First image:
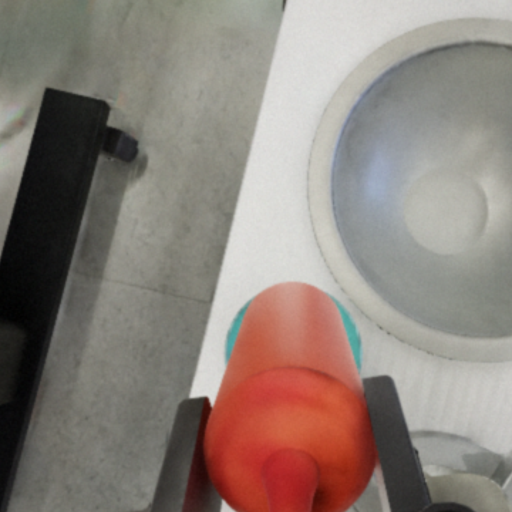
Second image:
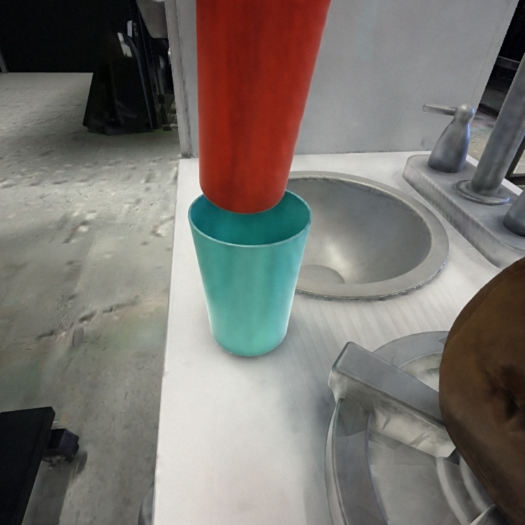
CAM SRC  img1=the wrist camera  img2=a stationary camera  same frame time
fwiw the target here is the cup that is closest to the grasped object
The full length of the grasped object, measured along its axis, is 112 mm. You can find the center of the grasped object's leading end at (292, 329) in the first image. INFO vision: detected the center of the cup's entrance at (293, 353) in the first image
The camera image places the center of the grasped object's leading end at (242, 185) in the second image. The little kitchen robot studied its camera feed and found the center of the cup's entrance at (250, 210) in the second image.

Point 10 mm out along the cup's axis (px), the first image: (293, 355)
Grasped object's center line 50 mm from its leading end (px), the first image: (291, 385)
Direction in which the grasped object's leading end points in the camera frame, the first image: [-0.01, -0.21, 0.98]
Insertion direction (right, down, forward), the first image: [-0.01, 0.06, 1.00]
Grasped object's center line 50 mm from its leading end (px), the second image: (257, 52)
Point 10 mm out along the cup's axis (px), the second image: (250, 187)
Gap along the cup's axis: 0.0071 m
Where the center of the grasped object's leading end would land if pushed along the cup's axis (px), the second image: (242, 200)
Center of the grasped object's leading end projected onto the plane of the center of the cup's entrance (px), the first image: (292, 329)

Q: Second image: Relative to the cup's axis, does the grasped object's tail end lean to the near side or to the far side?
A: Near side

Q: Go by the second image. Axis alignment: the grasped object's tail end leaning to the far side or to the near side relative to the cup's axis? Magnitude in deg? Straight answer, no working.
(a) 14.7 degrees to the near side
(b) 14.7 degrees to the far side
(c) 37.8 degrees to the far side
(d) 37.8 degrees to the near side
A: a

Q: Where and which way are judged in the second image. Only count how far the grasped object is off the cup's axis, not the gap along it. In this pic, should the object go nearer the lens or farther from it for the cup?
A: Nearer

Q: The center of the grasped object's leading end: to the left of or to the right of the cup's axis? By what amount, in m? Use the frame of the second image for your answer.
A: Left, 0.0032 m

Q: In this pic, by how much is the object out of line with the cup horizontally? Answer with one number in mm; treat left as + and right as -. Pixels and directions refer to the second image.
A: +3.2 mm

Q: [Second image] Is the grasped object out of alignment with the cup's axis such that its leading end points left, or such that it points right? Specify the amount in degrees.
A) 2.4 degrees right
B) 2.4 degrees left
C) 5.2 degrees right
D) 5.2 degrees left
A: D
